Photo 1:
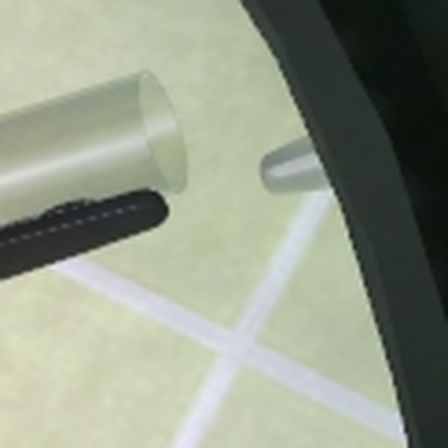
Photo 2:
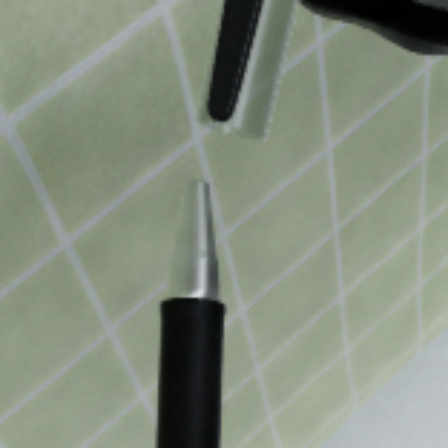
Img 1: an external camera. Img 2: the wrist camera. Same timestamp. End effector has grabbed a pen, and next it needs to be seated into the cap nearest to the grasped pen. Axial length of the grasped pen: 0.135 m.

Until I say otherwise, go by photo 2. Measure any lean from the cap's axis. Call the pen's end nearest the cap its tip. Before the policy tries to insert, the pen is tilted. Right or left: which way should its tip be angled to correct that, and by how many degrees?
Right, 11 degrees

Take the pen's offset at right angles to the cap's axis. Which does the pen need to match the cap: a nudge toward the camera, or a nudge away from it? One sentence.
It needs a nudge away from the camera.

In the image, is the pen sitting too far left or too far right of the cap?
Left

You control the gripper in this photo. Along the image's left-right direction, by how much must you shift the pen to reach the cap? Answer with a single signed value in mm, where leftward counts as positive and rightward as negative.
-3 mm

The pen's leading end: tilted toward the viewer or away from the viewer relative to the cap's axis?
away

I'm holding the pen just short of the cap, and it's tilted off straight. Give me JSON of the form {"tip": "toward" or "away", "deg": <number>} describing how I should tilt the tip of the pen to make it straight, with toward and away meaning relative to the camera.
{"tip": "toward", "deg": 16}

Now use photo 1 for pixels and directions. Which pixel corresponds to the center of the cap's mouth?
[163, 131]

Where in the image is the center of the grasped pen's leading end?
[269, 175]

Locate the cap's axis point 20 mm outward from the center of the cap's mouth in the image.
[415, 56]

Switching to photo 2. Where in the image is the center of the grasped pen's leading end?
[196, 182]

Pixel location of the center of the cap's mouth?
[231, 131]

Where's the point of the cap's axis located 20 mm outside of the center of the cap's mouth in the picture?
[197, 281]

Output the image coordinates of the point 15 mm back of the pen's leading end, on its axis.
[192, 300]

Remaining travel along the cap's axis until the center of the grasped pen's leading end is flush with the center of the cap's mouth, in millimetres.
8 mm

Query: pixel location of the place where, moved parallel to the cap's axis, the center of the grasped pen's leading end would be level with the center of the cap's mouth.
[210, 120]

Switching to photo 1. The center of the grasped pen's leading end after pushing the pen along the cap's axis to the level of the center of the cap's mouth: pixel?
[173, 203]

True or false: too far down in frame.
True
